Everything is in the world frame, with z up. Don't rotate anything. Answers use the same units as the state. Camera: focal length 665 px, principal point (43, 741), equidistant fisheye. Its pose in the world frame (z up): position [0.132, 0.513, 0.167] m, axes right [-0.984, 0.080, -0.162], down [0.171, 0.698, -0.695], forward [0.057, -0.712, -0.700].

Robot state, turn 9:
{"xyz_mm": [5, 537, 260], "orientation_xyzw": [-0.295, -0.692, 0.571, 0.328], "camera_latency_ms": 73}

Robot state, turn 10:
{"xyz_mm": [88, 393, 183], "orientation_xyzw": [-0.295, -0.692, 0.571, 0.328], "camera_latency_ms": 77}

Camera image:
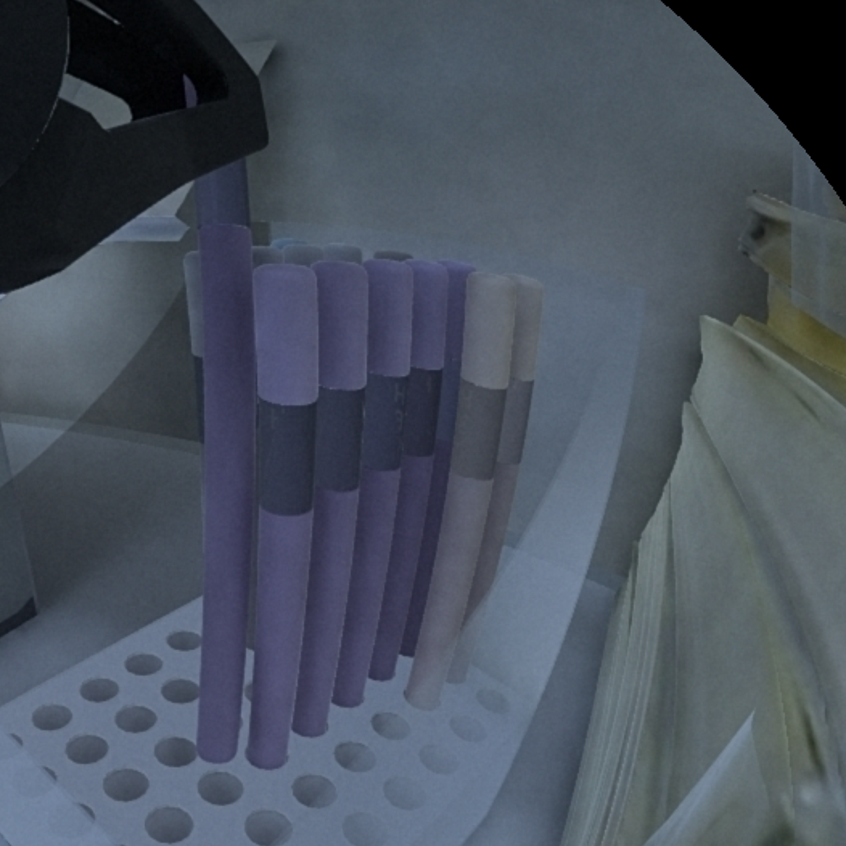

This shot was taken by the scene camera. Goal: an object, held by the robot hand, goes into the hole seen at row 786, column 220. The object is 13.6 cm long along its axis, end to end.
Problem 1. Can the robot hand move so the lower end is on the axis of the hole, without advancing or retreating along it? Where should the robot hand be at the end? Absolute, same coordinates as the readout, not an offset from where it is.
[88, 399, 183]
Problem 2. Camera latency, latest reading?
77 ms
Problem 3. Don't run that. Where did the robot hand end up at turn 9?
[5, 537, 260]
